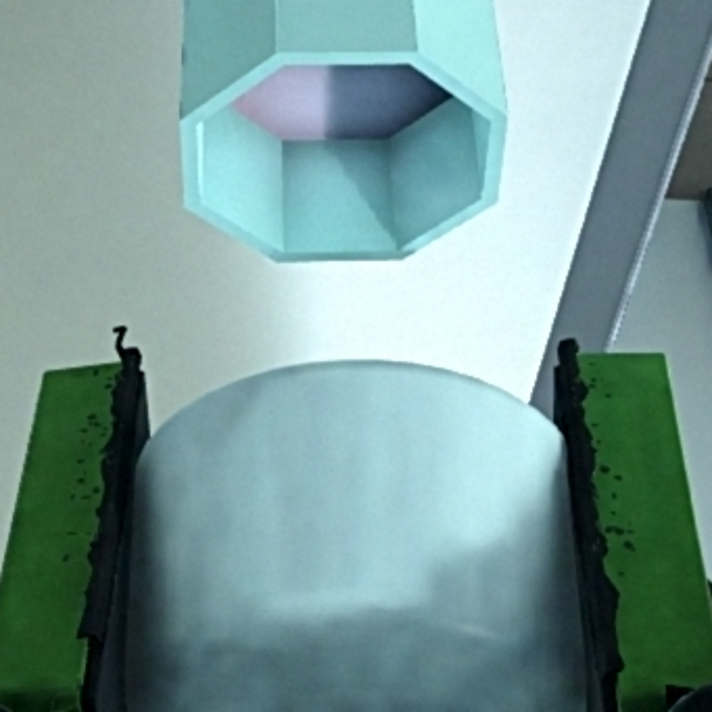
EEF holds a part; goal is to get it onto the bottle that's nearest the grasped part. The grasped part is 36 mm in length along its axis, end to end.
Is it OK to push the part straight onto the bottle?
No. Swing the part's back end 2° right, pivoting on its leading end. Move the part 8.8 mm to the near side. Then push it straight on.
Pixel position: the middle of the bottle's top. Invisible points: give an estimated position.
x=343, y=162
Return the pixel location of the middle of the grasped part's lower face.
x=356, y=476
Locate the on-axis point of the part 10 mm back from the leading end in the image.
x=357, y=597
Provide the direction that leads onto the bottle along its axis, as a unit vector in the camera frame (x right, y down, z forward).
[-0.05, -0.67, 0.74]
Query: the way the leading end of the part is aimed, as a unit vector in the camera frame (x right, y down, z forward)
[-0.01, -0.68, 0.74]
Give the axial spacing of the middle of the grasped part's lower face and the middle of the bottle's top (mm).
24.5
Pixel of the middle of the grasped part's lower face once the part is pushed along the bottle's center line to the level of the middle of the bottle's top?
x=344, y=227
